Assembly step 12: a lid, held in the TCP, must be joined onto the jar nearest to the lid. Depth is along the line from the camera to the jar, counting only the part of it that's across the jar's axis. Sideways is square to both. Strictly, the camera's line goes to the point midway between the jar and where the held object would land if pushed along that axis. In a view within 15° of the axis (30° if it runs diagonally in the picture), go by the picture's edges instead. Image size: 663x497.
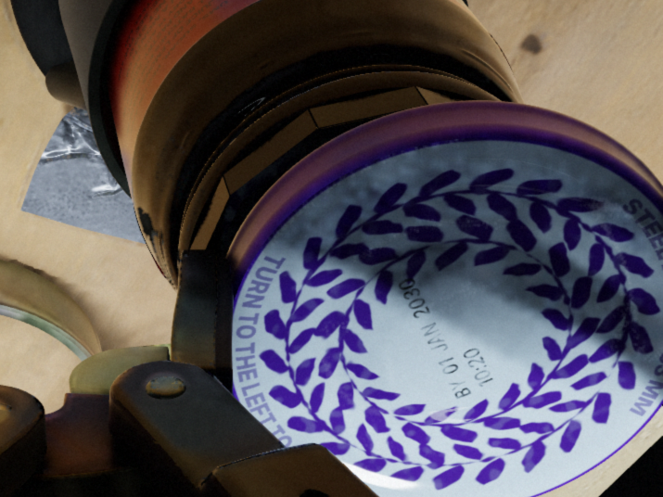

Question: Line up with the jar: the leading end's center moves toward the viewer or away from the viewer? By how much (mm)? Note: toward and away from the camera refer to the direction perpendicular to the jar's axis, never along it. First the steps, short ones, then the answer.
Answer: Leading end at [447, 313], jar at [384, 281]
Gap along the axis ≈ 13.9 mm
Pushed straight on, it lands at [417, 258]
Its miss has a component of 6.2 px toward the viewer
Scale that way ≈ 5.0 px/mm
Offset = 6.2 / 5.0 = 1.2 mm
=> 1.2 mm away

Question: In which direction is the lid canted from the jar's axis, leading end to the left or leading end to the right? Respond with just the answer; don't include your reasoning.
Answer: right

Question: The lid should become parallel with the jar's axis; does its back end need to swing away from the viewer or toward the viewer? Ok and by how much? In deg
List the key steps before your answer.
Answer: Leading end at [447, 313]
10 mm back along its center line: [460, 355]
If it were straight, that would be at [471, 358]
The difference has a component of 6.3 px toward the viewer
At about 5.26 px/mm, that's 6.3 / 5.26 = 1.2 mm
Its back end leans asin(1.2 / 10) = 7° that way, so its leading end points away from the viewer
=> 7 degrees away
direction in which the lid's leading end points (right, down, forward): [0.01, -0.54, 0.84]
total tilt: 10 degrees
